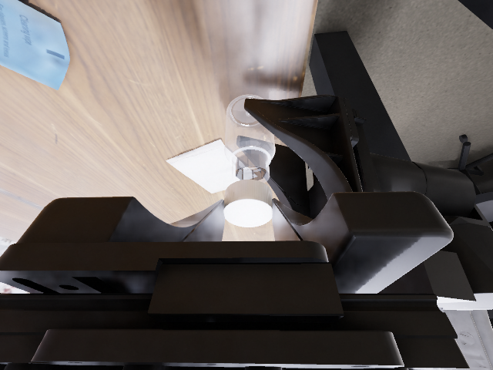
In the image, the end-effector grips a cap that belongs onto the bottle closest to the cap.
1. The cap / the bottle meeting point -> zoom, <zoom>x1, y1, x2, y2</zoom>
<zoom>200, 140, 300, 240</zoom>
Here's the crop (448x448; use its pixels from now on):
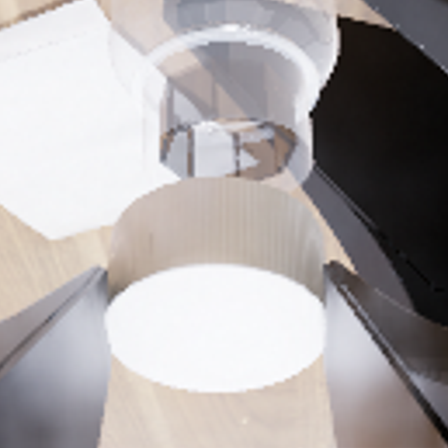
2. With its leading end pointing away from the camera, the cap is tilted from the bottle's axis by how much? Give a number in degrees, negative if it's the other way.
11.3
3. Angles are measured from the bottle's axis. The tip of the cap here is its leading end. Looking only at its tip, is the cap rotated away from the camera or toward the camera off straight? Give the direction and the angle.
Away from the camera, 11.3°
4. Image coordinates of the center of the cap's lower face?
[216, 247]
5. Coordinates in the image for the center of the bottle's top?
[226, 154]
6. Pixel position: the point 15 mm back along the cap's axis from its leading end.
[216, 319]
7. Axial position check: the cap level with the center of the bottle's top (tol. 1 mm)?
No
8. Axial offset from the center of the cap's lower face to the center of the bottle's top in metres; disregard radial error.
0.0212 m
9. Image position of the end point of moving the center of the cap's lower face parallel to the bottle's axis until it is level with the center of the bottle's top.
[214, 145]
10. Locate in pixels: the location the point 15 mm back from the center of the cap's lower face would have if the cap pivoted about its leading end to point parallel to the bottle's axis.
[218, 328]
